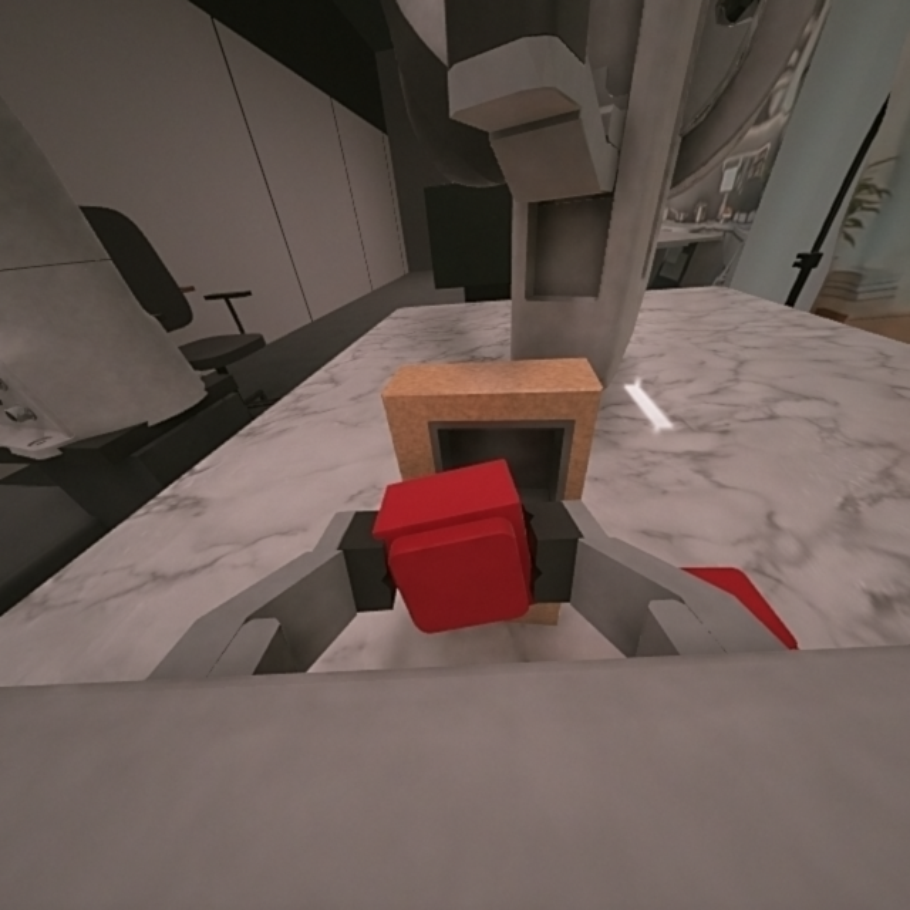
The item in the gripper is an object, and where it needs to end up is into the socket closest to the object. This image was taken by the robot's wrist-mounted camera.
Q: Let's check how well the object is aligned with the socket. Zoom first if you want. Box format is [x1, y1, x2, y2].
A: [250, 370, 620, 740]
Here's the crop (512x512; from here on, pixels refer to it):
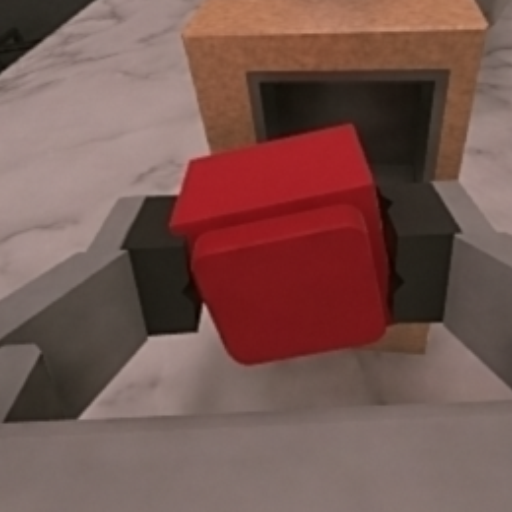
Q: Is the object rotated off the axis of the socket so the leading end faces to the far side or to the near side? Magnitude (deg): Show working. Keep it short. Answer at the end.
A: Leading end at [288, 206]
20 mm back along its center line: [293, 283]
If it were straight, that would be at [273, 295]
The difference has a component of 11.9 px to the near side
At about 3.48 px/mm, that's 11.9 / 3.48 = 3.4 mm
Its back end leans asin(3.4 / 20) = 10° that way, so its leading end points to the far side
=> Far side, 10°
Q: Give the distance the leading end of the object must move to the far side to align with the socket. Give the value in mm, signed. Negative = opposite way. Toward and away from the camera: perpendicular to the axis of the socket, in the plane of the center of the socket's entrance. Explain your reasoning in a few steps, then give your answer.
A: Leading end at [288, 206], socket at [345, 148]
Gap along the axis ≈ 13.1 mm
Pushed straight in, it lands at [295, 163]
Its miss has a component of 20.6 px to the far side
Scale that way ≈ 3.41 px/mm
Offset = 20.6 / 3.41 = 6.0 mm
=> -6.0
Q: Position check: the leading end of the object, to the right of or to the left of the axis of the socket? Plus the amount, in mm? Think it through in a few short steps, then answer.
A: Leading end at [288, 206], socket at [345, 148]
Gap along the axis ≈ 13.1 mm
Pushed straight in, it lands at [295, 163]
Its miss has a component of 47.7 px left
Scale that way ≈ 4.52 px/mm
Offset = 47.7 / 4.52 = 10.6 mm
=> Left, 10.6 mm
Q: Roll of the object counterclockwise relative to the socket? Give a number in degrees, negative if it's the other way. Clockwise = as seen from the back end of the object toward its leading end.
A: 9
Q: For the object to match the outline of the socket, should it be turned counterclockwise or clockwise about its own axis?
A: Clockwise
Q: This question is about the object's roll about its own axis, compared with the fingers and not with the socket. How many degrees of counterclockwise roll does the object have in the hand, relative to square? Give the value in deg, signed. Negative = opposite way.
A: 11
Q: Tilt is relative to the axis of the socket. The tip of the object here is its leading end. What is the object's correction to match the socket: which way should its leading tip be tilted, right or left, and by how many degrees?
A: Right, 9 degrees
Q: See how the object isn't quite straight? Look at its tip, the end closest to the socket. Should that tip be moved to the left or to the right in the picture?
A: Right
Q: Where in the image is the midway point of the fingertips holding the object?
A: [289, 215]
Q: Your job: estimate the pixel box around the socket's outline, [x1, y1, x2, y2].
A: [258, 80, 435, 206]
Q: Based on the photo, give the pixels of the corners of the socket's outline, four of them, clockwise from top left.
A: [258, 81], [435, 80], [419, 206], [275, 201]
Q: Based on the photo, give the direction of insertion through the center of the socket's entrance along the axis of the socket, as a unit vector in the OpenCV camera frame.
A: [0.13, -0.59, 0.80]
